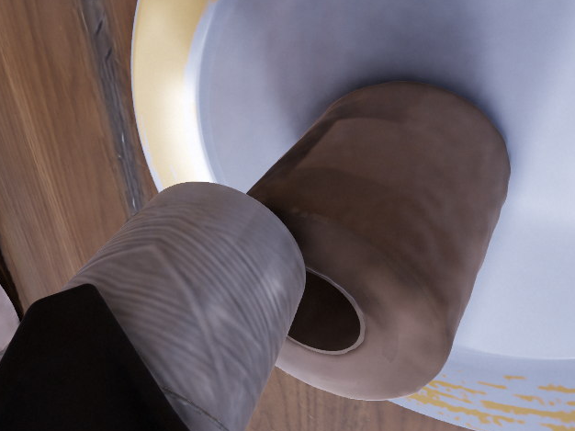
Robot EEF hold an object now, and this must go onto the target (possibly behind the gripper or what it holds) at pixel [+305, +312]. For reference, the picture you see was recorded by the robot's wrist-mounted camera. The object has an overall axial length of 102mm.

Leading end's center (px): [223, 249]
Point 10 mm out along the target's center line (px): [290, 336]
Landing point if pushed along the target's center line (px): [234, 236]
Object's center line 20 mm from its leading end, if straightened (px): [182, 294]
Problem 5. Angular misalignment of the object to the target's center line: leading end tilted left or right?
Left
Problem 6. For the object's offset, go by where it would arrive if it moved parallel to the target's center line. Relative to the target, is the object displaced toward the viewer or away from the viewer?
Toward the viewer
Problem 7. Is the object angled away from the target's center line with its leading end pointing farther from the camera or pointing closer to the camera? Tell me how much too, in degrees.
3 deg farther
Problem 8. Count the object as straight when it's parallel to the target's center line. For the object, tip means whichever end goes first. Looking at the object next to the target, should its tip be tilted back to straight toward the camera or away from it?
Its tip should be tilted back toward the camera.
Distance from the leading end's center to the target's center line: 29.9 mm
